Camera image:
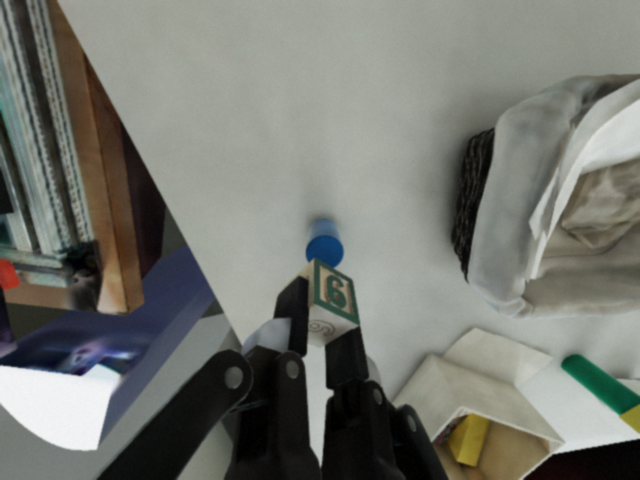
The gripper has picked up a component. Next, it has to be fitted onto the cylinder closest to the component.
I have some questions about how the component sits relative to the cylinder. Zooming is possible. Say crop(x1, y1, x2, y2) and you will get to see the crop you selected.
crop(240, 230, 380, 370)
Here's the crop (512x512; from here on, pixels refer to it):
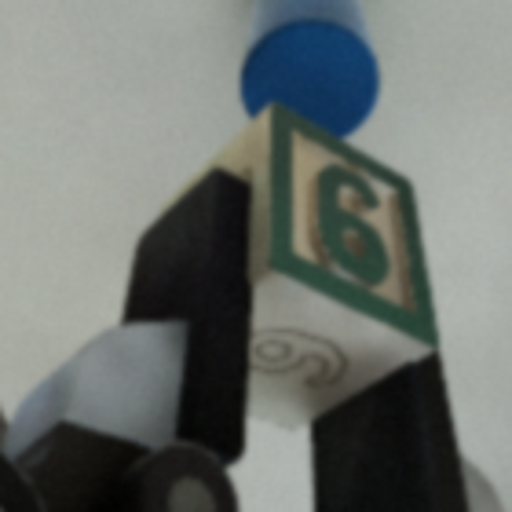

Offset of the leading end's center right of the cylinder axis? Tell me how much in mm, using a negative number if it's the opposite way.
-4.6

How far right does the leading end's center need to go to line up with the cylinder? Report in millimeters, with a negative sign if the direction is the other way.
4.6

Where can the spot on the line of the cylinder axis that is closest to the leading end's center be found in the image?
[313, 162]

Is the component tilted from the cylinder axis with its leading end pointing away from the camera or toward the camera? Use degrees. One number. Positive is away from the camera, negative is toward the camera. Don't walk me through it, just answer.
-20

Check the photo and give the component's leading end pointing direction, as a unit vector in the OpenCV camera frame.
[-0.01, -0.61, 0.79]

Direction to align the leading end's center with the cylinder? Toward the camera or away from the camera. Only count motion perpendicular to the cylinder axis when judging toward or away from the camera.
Toward

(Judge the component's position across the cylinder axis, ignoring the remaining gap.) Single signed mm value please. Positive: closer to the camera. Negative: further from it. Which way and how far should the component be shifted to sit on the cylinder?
5.3

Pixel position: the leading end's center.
[285, 191]

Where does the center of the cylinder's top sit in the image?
[309, 87]

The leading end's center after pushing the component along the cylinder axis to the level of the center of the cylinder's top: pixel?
[287, 111]

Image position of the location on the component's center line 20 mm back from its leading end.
[286, 296]
